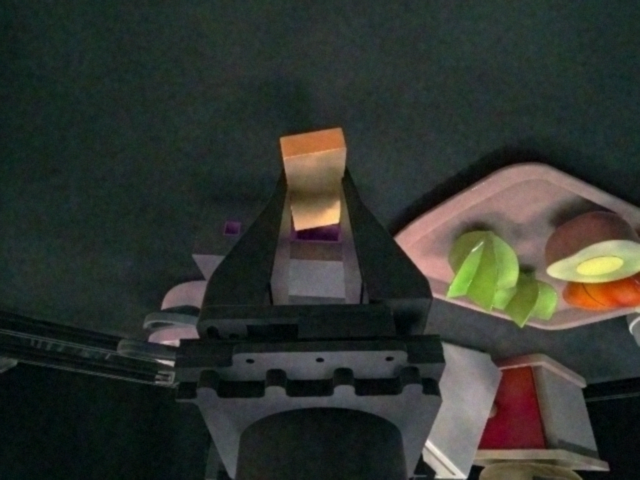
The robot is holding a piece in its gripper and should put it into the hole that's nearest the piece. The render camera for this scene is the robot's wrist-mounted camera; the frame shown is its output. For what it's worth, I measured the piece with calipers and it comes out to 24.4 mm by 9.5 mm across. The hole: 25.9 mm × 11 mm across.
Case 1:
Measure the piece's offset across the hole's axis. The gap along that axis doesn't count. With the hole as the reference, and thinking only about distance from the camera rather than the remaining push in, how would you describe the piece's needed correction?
Further from the camera
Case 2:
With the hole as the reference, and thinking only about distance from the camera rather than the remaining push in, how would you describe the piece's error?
Closer to the camera than the target
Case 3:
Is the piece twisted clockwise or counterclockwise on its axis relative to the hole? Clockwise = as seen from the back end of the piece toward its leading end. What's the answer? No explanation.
Counterclockwise
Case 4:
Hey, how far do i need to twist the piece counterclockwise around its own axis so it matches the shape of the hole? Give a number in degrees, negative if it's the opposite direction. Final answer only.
-14
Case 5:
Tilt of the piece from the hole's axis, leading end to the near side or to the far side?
Far side
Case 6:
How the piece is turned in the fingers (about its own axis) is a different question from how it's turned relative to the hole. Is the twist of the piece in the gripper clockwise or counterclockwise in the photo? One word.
counterclockwise
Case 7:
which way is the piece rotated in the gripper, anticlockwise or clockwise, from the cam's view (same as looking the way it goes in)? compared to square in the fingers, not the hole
anticlockwise
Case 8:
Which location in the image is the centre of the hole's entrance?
(316, 232)
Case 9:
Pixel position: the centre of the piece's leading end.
(315, 219)
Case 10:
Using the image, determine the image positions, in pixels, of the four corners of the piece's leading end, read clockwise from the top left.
(292, 215), (335, 207), (339, 223), (295, 230)
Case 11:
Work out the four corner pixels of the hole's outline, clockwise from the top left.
(296, 223), (338, 225), (338, 241), (294, 239)
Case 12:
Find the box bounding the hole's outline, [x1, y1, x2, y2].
[294, 223, 338, 241]
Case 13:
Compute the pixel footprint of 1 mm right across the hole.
1.7
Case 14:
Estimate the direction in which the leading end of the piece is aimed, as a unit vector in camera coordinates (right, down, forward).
[0.00, 0.34, 0.94]
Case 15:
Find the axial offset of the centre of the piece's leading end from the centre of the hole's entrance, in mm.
18.6
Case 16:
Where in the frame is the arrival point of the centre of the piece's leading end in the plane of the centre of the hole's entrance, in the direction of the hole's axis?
(316, 236)
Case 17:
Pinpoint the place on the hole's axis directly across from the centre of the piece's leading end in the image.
(316, 214)
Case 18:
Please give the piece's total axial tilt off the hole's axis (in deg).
11
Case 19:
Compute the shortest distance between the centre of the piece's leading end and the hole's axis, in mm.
3.0
